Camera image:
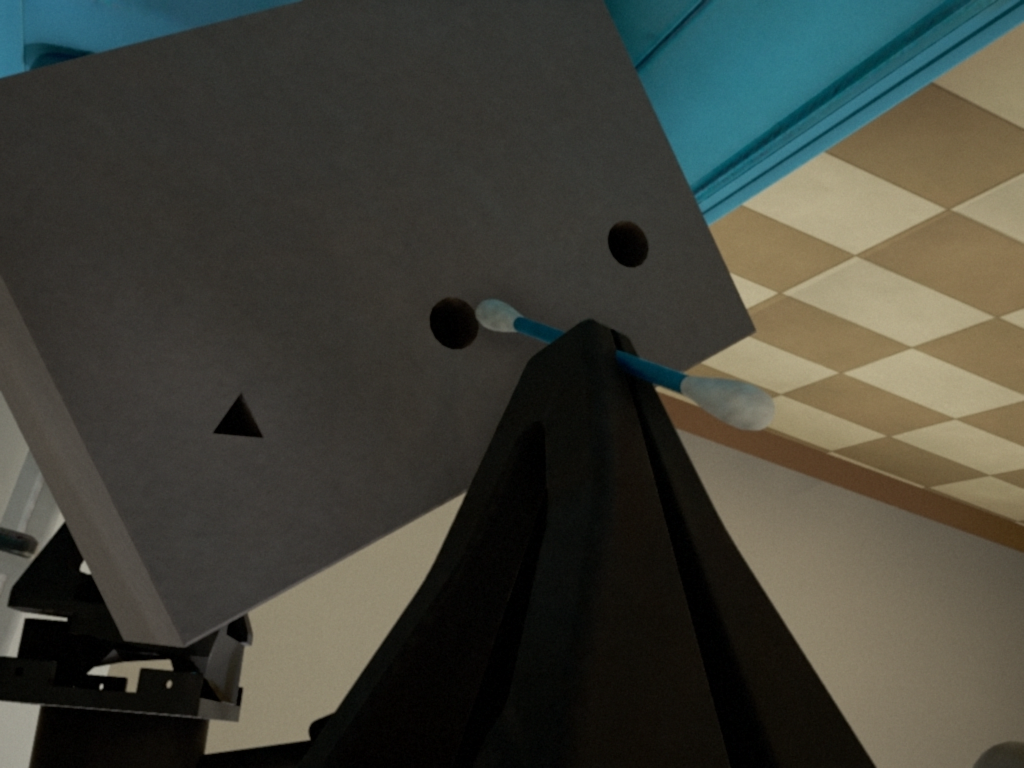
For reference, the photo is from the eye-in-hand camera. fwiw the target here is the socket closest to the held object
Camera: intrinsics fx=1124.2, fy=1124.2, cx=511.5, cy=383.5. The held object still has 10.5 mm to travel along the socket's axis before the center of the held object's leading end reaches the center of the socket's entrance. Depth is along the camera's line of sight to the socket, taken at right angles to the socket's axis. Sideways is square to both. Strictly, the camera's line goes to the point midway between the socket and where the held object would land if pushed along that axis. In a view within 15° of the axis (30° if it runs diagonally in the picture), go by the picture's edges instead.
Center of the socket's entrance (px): (454, 323)
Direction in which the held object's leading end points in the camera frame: [-0.40, -0.20, 0.90]
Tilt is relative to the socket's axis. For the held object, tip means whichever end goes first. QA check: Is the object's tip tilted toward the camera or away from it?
The tip is tilted 14° away from the camera.
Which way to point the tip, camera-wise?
Toward the camera.
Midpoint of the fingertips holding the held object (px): (578, 343)
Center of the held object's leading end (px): (483, 311)
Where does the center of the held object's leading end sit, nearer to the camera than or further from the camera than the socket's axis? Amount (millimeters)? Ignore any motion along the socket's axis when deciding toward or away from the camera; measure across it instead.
0 mm
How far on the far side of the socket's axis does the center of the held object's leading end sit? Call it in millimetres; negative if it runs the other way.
0
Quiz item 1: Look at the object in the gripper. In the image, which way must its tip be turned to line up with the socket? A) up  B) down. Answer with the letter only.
B
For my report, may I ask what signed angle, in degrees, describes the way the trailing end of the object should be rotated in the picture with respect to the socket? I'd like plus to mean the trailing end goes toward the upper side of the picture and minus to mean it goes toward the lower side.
+17°
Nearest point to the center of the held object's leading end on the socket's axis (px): (481, 308)
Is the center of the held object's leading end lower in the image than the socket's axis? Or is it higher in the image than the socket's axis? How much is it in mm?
1 mm lower
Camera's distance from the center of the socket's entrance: 19.1 cm
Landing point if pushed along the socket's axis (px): (456, 325)
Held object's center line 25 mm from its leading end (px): (550, 335)
